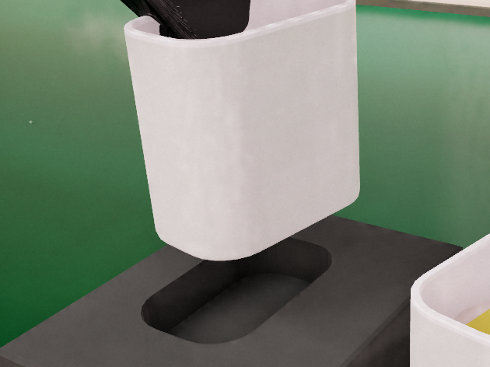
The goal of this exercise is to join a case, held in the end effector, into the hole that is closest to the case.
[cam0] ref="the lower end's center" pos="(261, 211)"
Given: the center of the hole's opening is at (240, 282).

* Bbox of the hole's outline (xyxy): [140, 233, 331, 343]
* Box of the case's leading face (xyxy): [157, 170, 359, 263]
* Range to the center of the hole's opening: 18.0 cm
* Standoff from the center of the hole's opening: 15.7 mm
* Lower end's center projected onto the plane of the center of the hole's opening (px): (267, 275)

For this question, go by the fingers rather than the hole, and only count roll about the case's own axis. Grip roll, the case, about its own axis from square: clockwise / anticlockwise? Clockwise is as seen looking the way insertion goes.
Clockwise

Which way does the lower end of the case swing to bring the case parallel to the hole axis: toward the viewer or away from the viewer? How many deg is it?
0.2° toward

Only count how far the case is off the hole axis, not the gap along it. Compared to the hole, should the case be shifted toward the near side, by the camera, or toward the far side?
Toward the near side, 1.9 mm.

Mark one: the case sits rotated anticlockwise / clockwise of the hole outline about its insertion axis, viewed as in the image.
clockwise

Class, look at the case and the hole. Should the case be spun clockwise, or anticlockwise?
anticlockwise
